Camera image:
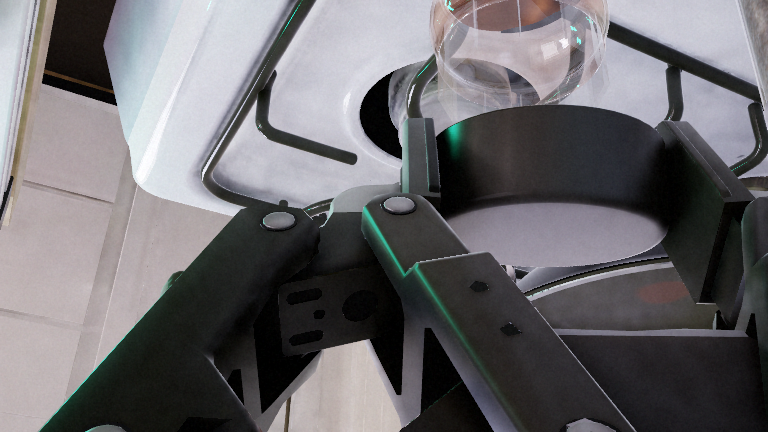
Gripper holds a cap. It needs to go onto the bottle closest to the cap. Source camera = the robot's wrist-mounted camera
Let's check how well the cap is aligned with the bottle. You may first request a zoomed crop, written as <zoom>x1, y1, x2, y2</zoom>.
<zoom>338, 0, 768, 430</zoom>
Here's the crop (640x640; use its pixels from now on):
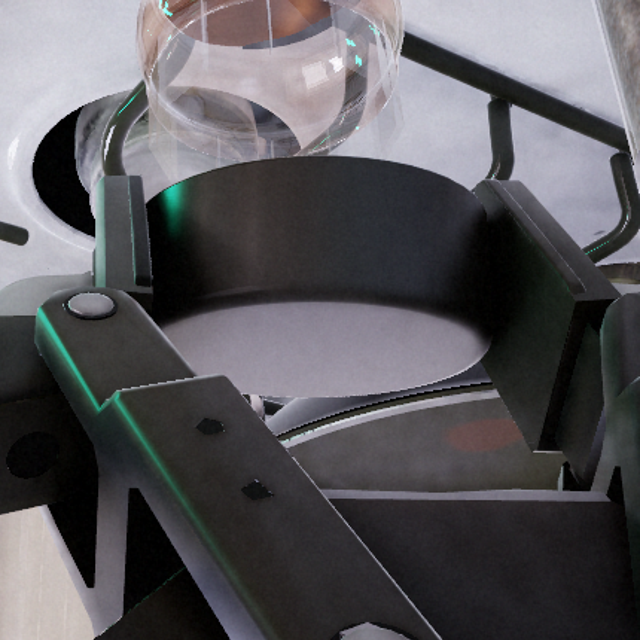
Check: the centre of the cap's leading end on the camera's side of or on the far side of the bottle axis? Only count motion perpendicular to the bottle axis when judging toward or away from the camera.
camera's side
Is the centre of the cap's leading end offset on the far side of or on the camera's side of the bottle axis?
camera's side
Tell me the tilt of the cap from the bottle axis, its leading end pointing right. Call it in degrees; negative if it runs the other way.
4
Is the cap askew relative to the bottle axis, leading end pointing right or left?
right
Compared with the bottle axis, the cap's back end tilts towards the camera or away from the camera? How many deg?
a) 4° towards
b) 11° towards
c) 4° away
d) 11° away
d
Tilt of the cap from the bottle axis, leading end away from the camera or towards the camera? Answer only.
towards
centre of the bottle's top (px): [274, 136]
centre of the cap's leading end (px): [305, 230]
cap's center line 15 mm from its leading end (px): [306, 329]
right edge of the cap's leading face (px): [486, 225]
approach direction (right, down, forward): [0.03, -0.87, 0.49]
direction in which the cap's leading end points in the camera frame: [0.05, -0.95, 0.31]
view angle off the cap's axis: 67°
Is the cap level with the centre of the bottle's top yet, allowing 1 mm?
no
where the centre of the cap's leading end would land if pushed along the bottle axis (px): [290, 54]
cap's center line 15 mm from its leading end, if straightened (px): [312, 320]
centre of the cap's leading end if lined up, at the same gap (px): [286, 302]
